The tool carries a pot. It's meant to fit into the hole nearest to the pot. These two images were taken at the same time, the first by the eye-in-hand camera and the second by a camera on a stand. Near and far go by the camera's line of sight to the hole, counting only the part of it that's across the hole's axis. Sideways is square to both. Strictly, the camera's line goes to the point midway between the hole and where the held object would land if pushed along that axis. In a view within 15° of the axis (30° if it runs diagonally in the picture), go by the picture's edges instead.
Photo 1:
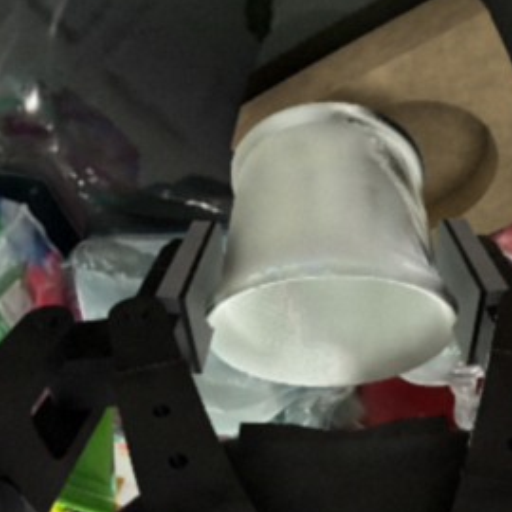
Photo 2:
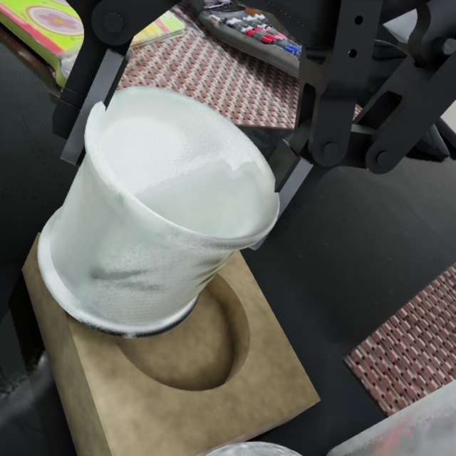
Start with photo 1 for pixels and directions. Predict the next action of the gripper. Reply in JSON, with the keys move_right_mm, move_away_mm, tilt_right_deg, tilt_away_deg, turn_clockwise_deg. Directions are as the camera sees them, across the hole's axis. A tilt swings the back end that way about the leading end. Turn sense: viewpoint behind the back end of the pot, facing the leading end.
{"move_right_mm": 28.8, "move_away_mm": 10.6, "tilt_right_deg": 1, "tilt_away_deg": -2, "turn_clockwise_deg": 0}
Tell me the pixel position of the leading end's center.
(328, 177)
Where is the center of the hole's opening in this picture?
(411, 175)
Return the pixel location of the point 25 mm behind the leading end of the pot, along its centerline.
(328, 235)
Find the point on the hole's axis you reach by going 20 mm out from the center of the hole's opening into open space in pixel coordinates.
(419, 215)
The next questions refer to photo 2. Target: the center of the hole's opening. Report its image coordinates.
(182, 313)
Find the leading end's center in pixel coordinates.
(123, 265)
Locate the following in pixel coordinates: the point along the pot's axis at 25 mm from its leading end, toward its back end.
(148, 226)
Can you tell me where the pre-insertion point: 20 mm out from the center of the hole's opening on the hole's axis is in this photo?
(205, 287)
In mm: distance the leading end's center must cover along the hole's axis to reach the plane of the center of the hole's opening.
7.1 mm
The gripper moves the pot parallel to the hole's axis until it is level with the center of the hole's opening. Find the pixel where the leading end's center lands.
(116, 275)
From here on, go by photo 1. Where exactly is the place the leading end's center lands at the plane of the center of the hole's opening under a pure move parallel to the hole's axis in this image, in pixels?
(327, 163)
